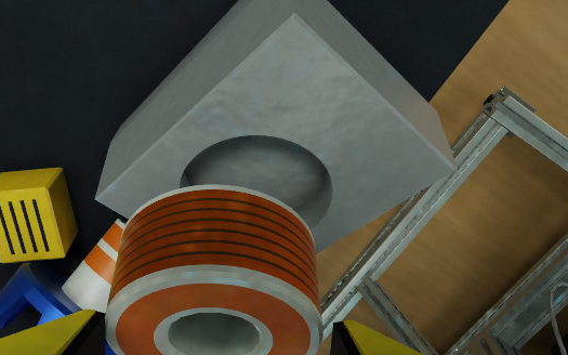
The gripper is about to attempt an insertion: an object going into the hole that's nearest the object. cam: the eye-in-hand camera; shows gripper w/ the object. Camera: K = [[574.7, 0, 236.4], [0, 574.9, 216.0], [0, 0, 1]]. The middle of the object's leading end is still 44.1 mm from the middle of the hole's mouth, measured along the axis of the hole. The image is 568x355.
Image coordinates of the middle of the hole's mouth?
[255, 195]
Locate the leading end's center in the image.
[218, 251]
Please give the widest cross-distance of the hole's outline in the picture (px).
153 px
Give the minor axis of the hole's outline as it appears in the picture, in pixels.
110 px
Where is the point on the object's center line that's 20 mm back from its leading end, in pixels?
[214, 326]
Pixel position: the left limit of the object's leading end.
[122, 249]
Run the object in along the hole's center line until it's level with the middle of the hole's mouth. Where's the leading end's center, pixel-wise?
[225, 132]
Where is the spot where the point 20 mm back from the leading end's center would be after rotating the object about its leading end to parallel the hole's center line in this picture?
[213, 326]
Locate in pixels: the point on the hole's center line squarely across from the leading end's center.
[254, 314]
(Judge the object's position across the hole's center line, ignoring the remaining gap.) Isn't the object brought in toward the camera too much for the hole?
Yes
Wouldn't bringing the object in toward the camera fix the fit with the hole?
No
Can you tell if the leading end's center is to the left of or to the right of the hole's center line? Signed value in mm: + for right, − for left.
-9.4
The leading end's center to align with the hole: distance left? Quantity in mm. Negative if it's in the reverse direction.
-9.4
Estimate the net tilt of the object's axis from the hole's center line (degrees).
1°
